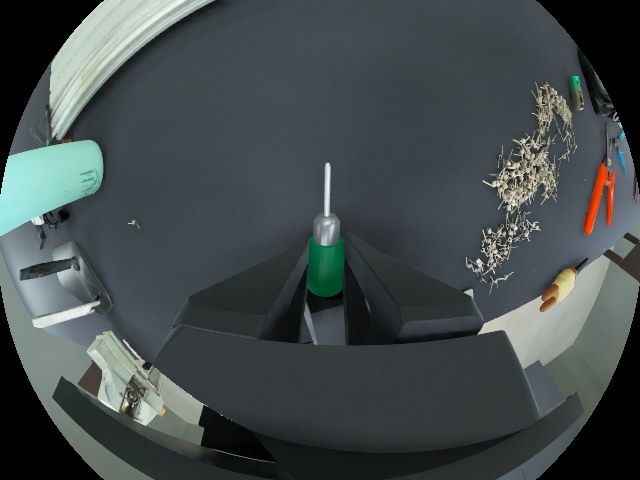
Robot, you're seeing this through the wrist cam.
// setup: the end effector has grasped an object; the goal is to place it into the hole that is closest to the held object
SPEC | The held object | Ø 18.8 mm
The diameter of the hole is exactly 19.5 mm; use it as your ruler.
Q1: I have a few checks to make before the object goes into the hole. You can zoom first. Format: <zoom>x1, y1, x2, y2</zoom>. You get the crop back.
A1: <zoom>220, 130, 410, 320</zoom>
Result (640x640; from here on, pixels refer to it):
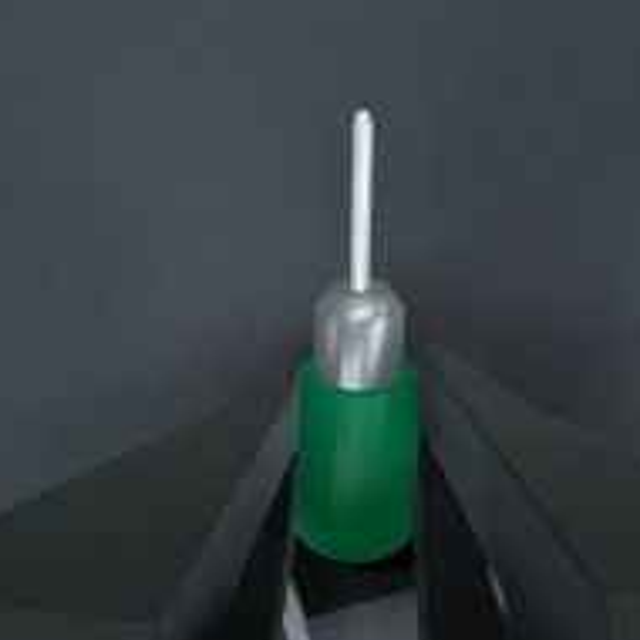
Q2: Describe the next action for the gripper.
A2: Swing the object's tail end 8° left and 3° to the far side, pivoting on its leading end. Shift the object 5 mm right and 1 mm to the near side. Then guide it straight in.
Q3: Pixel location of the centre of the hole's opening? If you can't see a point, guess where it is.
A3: [388, 532]
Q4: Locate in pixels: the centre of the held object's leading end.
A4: [354, 526]
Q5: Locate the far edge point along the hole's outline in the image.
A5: [382, 499]
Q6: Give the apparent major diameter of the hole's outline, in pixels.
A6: 126 px
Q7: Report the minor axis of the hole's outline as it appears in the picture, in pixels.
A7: 72 px
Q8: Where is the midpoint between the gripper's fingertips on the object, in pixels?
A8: [359, 388]
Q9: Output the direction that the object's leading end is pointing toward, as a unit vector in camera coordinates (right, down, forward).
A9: [-0.01, 0.90, 0.43]
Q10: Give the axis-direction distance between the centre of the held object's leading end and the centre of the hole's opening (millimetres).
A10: 1 mm
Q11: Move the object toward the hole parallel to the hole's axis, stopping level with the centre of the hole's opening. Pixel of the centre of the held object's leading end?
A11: [355, 534]
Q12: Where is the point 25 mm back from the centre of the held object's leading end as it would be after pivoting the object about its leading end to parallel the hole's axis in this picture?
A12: [331, 380]
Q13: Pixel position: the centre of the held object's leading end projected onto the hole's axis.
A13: [387, 525]
